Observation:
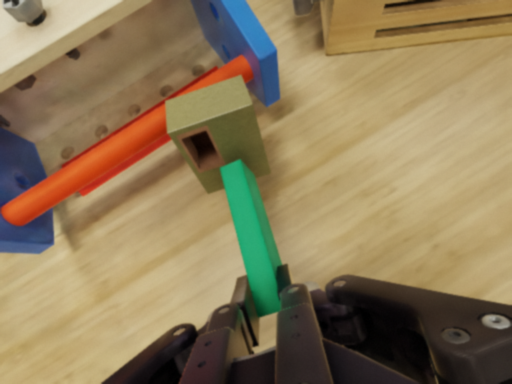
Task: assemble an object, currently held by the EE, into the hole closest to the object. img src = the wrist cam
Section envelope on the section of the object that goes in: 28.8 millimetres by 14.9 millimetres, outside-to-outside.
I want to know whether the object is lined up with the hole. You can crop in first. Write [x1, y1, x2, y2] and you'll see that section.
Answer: [70, 60, 330, 320]
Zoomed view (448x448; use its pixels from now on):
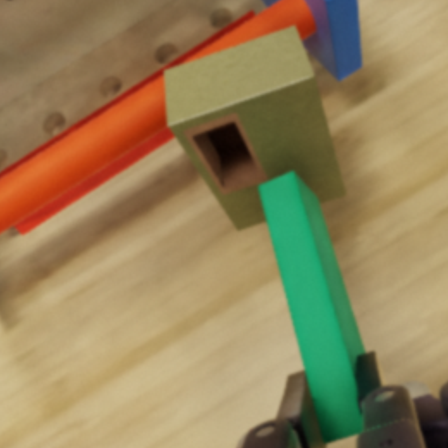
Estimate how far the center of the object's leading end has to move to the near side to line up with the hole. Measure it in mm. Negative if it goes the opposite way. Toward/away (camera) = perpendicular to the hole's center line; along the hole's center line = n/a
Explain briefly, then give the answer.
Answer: Leading end at [289, 191], hole at [228, 157]
Gap along the axis ≈ 8.2 mm
Pushed straight in, it lands at [285, 176]
Its miss has a component of 30.1 px to the far side
Scale that way ≈ 1.84 px/mm
Offset = 30.1 / 1.84 = 16.4 mm
Final answer: +16.4
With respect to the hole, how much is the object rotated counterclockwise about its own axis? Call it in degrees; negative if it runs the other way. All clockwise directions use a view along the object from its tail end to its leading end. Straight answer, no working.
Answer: +10
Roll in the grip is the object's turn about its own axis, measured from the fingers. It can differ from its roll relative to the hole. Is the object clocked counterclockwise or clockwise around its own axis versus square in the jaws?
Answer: counterclockwise
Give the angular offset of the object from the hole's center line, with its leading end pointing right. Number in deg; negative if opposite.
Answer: -2
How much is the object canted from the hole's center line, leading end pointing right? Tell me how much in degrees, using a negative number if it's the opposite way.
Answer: -2
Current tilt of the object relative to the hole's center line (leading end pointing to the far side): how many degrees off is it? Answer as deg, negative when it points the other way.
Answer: -14
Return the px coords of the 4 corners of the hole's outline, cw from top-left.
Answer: [191, 136], [234, 121], [261, 176], [224, 188]
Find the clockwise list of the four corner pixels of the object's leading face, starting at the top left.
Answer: [256, 185], [293, 170], [317, 197], [285, 210]
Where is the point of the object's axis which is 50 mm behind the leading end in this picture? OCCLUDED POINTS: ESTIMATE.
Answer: [324, 313]
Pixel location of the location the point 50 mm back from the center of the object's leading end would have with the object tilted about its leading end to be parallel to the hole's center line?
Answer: [318, 303]
